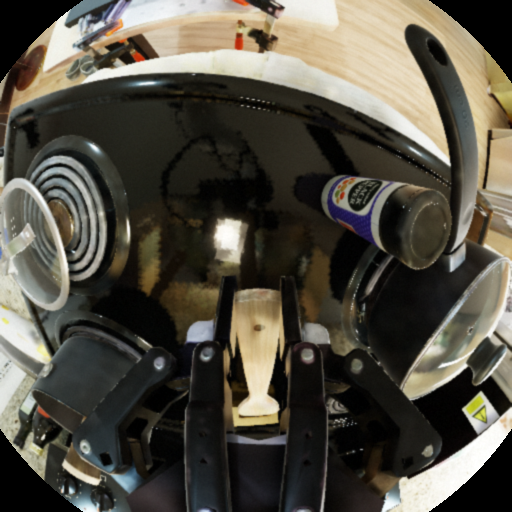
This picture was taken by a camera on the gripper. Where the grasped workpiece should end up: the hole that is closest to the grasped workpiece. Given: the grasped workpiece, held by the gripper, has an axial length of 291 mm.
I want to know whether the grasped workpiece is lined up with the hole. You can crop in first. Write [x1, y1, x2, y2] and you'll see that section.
[220, 360, 340, 480]
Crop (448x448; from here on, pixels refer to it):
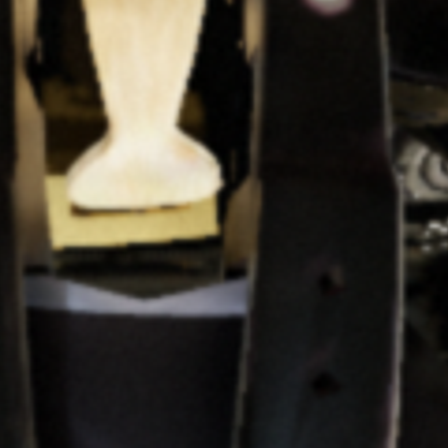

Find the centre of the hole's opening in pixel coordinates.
(129, 203)

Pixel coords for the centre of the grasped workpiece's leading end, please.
(144, 202)

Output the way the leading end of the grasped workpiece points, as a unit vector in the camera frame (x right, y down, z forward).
[0.01, 0.81, 0.59]

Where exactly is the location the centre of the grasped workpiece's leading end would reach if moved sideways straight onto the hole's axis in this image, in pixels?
(131, 203)

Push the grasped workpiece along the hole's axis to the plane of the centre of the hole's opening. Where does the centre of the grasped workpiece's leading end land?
(142, 202)

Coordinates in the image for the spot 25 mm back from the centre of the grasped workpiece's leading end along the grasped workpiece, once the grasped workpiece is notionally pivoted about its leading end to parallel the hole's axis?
(157, 205)

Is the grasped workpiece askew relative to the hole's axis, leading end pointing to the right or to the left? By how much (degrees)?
12° right

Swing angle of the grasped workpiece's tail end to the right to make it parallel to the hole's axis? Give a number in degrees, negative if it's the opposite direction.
+12

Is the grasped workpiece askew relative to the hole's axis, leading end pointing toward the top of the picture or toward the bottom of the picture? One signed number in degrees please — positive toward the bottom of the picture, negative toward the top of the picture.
+15

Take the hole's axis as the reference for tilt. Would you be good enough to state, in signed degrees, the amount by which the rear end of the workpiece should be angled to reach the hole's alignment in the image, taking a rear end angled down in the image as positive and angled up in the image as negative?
+15°

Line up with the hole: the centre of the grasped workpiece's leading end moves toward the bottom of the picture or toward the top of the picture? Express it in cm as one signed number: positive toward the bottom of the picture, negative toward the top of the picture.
+0.03

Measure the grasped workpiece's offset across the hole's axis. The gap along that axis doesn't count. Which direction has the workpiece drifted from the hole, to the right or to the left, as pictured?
It has drifted to the right.
